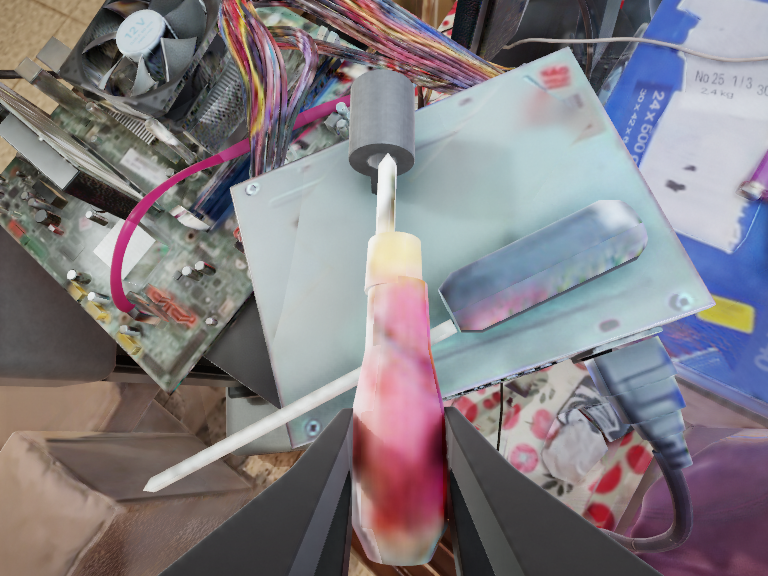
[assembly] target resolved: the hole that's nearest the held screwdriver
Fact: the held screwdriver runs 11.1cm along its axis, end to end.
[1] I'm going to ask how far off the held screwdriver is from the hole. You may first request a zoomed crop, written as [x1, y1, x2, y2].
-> [310, 70, 490, 250]
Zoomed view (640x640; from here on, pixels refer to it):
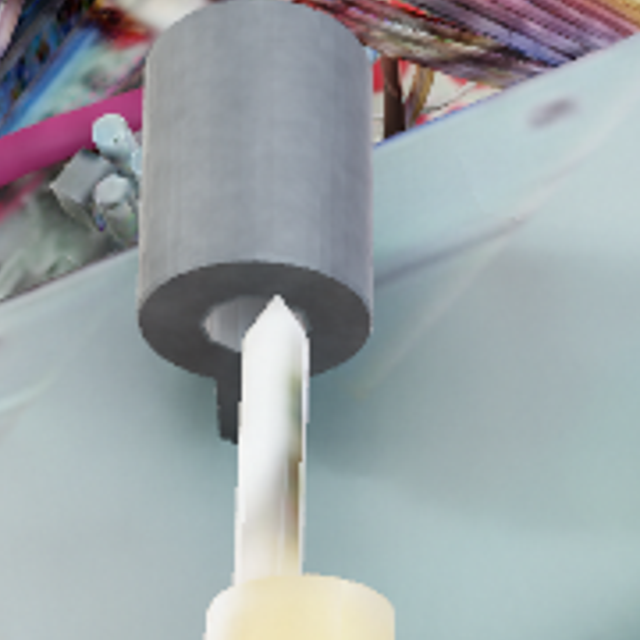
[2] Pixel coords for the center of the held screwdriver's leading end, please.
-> (277, 293)
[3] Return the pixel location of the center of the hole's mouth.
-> (255, 326)
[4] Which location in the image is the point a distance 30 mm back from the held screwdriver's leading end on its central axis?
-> (268, 602)
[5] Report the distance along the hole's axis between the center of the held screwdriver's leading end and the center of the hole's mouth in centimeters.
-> 0.21 cm
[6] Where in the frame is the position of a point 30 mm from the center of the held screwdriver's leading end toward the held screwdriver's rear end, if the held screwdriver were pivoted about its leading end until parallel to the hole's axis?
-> (274, 616)
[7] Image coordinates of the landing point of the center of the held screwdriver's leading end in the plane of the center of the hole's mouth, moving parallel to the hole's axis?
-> (277, 272)
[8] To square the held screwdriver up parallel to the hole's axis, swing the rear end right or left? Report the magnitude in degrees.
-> Right, 1°
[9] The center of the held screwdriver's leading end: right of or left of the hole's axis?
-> Right
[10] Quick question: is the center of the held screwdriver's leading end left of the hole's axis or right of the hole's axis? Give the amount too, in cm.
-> Right, 0.20 cm
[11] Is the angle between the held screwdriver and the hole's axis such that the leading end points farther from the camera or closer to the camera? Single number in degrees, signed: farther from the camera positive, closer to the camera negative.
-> 6
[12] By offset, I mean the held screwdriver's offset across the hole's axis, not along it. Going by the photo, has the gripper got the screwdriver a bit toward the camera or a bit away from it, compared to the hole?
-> A bit toward the camera, 9.2 mm.
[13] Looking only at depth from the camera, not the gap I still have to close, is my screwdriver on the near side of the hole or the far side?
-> It's on the near side.
